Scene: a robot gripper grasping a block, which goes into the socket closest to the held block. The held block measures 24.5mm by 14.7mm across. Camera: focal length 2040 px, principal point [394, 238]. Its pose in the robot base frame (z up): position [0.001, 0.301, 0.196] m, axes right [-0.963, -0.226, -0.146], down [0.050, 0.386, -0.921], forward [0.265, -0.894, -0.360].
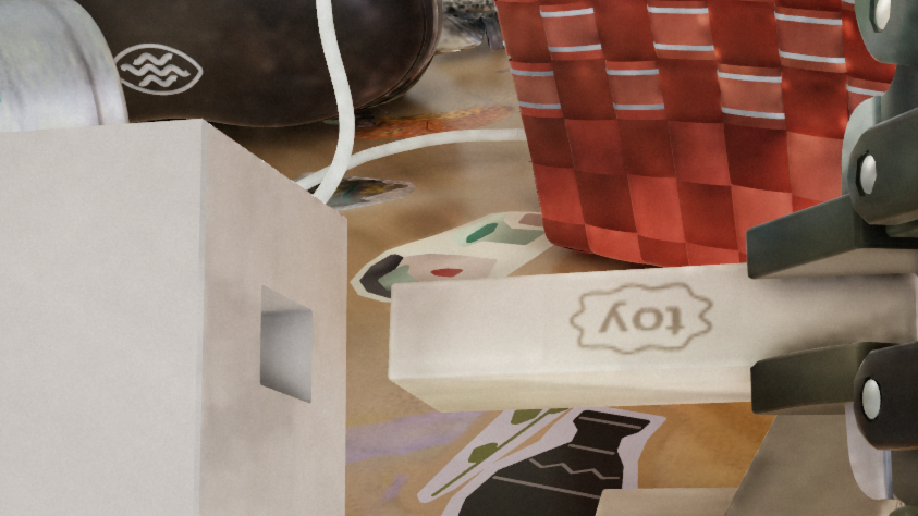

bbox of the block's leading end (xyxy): [386, 282, 441, 413]
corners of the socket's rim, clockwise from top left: [261, 284], [312, 310], [311, 403], [259, 384]
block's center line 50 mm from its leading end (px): [746, 334]
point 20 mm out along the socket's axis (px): [410, 341]
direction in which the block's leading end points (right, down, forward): [-0.94, 0.06, 0.33]

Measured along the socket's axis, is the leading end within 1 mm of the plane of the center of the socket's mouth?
no
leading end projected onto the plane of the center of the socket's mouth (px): [274, 354]
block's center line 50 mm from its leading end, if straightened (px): [749, 337]
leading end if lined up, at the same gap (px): [425, 340]

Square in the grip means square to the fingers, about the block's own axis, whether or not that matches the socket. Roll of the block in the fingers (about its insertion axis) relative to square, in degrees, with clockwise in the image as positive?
9°

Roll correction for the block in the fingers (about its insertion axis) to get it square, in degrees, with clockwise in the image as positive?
-9°

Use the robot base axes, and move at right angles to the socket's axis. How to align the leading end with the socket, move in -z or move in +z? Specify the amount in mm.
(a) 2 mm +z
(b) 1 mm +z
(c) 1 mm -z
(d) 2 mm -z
d

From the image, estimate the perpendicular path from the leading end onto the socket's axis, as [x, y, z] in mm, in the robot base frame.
[0.0, -6.3, -1.5]

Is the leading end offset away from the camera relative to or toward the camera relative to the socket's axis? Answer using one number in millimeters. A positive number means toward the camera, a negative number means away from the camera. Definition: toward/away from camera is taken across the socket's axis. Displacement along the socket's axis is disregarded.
6

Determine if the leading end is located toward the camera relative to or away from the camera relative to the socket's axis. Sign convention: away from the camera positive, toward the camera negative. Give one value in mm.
-6

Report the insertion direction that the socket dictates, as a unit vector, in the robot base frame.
[1.00, 0.00, 0.00]

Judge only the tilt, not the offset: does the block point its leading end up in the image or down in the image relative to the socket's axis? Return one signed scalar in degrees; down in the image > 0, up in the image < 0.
1

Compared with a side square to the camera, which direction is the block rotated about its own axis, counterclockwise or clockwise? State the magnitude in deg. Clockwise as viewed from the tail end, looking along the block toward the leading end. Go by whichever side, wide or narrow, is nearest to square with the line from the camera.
clockwise, 14°

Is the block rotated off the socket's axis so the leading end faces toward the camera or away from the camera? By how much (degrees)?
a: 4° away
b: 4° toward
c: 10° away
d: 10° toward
a

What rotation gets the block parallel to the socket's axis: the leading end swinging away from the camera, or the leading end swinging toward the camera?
toward

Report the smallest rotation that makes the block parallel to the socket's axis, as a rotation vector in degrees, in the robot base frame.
[0, -2, 3]

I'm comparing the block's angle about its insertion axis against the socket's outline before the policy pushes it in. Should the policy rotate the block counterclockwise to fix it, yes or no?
Yes.

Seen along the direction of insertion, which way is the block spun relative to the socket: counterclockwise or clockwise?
It's spun clockwise.
